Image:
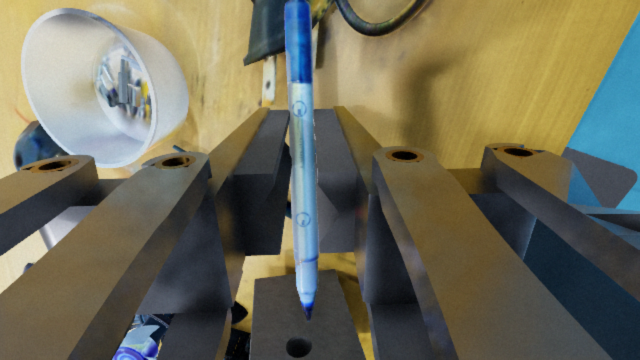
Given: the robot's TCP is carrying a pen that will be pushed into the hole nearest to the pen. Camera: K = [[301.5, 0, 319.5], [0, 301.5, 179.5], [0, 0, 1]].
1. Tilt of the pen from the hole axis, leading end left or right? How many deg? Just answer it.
Left, 1°

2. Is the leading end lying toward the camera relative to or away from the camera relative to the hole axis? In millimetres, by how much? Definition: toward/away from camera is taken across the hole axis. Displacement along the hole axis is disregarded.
Away, 0.7 mm

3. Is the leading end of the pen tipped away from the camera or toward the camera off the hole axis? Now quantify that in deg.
Toward, 11°
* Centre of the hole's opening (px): (298, 346)
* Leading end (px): (308, 321)
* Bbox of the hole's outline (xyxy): [285, 335, 312, 357]
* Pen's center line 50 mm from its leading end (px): (304, 204)
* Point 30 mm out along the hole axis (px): (294, 288)
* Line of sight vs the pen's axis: 56°
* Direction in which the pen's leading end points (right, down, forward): [0.03, 0.99, 0.15]
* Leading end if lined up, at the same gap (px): (297, 324)
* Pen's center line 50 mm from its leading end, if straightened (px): (302, 213)
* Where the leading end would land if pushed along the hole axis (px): (309, 343)
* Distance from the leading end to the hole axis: 4.8 mm
